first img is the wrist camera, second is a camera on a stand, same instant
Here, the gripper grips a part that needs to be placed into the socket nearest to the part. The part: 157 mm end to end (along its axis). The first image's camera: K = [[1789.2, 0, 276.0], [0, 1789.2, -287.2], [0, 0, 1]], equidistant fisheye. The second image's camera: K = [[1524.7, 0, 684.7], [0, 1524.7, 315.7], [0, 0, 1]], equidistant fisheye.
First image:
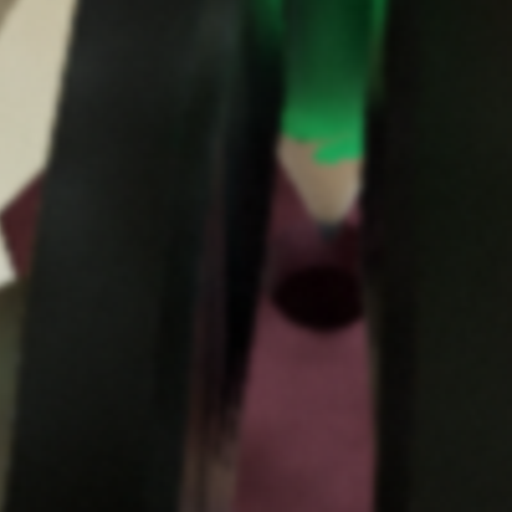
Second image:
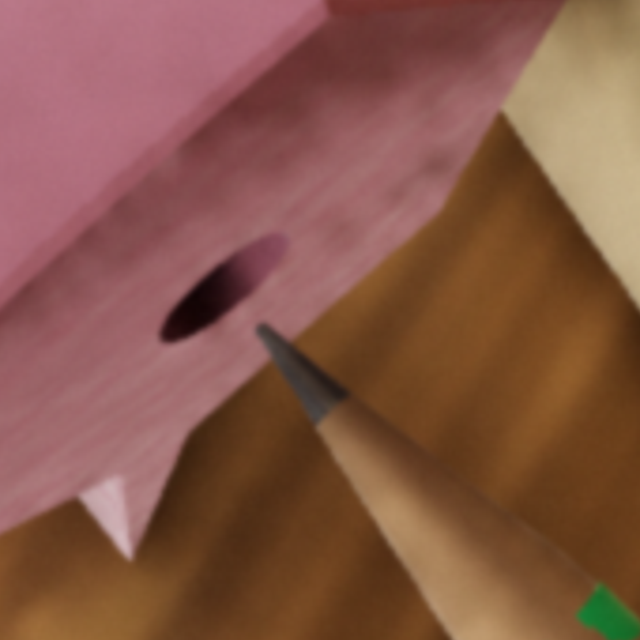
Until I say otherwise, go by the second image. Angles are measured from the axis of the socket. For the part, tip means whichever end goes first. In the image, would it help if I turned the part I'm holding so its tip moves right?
Yes
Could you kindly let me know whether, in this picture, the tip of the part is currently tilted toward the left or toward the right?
The tip is tilted toward the left.
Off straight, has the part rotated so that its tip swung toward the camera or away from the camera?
Toward the camera
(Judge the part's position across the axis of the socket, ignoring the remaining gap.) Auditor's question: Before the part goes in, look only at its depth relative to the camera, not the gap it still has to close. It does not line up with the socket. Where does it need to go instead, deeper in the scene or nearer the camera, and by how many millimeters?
Nearer the camera, 1.9 mm
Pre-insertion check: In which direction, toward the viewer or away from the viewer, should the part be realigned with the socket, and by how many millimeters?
Toward the viewer, 1.9 mm
